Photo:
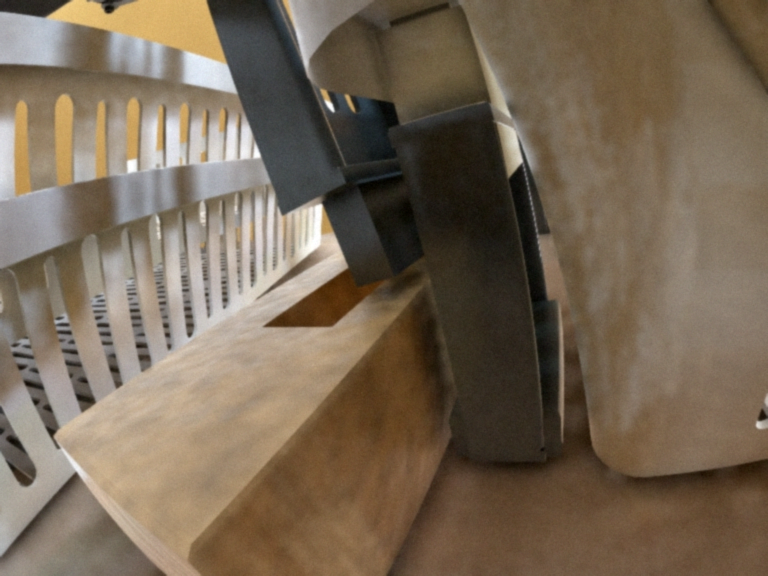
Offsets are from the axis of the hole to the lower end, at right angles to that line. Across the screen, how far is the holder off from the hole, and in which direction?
13.2 mm to the right
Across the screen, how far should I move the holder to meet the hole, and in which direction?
13.2 mm to the left
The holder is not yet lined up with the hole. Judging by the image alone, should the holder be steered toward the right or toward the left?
Toward the left
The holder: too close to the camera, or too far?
Too close
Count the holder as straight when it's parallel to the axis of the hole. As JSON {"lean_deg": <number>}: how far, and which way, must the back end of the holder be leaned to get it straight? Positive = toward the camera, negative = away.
{"lean_deg": 7}
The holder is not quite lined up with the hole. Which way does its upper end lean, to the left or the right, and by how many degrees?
To the left, 9°
